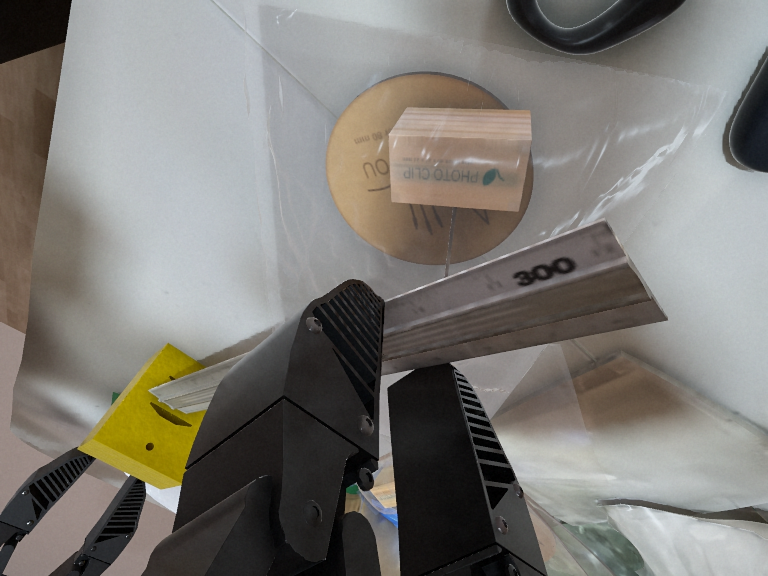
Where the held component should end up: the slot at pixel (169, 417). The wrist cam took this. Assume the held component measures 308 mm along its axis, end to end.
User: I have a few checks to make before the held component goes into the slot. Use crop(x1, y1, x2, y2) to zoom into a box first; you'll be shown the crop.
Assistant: crop(110, 320, 250, 460)
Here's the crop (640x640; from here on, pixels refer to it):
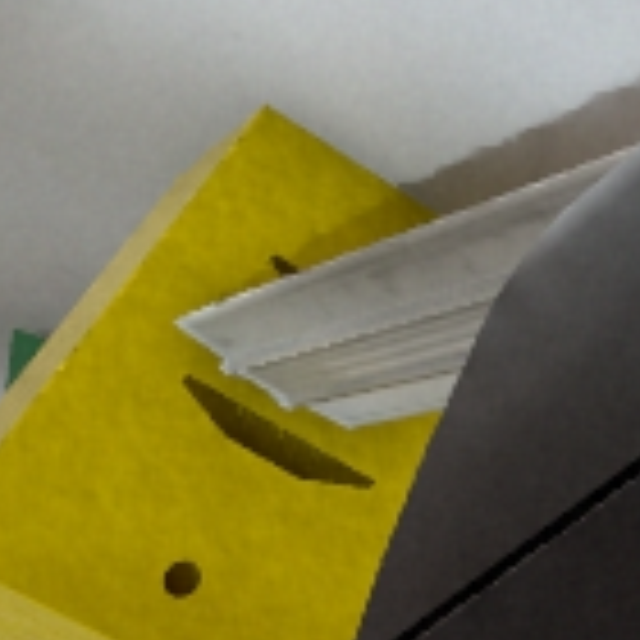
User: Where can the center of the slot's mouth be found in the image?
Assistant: (273, 443)
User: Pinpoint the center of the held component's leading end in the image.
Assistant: (260, 380)
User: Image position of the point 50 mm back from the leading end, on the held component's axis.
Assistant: (373, 350)
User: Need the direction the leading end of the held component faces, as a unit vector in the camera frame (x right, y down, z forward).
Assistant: [-0.68, 0.28, 0.68]
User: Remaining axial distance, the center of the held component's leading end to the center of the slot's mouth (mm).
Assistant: 2.1 mm
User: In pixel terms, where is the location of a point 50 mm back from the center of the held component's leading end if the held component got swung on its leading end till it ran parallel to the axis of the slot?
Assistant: (384, 307)
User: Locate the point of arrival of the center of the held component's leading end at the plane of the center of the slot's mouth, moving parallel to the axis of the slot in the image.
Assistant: (255, 383)
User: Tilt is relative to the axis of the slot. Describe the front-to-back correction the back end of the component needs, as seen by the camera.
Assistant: Leaning away from the camera
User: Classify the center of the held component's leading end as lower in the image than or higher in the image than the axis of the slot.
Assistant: Higher
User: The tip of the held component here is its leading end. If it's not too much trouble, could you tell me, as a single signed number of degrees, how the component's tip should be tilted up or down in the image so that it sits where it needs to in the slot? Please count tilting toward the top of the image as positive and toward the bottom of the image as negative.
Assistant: -5°
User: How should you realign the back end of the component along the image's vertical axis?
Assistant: Tilt it up
